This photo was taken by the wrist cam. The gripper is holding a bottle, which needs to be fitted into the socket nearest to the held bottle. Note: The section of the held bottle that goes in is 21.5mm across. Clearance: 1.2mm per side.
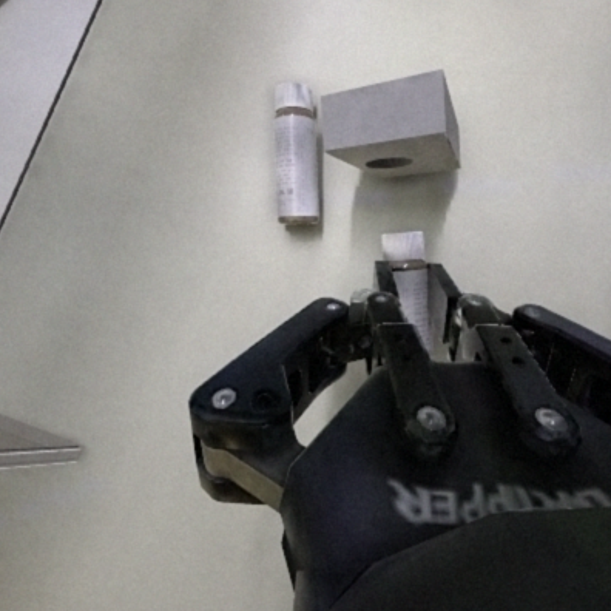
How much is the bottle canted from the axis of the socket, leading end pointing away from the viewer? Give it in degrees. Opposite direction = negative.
1
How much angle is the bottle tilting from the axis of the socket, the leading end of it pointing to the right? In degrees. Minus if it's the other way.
-1
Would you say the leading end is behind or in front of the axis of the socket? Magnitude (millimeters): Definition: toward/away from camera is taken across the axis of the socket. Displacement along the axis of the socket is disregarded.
Unclear from this view: somewhere between 6 mm in front and 9 mm behind. A closer look or another angle would help.
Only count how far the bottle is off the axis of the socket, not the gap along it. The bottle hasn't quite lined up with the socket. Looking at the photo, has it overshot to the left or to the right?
It has overshot to the right.
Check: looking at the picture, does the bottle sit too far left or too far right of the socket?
Too far right
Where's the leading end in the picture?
(402, 233)
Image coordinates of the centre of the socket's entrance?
(389, 163)
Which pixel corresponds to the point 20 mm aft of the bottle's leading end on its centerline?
(404, 271)
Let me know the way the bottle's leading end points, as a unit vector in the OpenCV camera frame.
[-0.07, -1.00, 0.01]
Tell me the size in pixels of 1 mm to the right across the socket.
2.0
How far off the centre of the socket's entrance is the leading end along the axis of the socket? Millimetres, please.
35 mm
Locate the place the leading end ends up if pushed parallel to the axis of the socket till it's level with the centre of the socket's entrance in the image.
(398, 165)
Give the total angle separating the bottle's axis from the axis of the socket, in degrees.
2
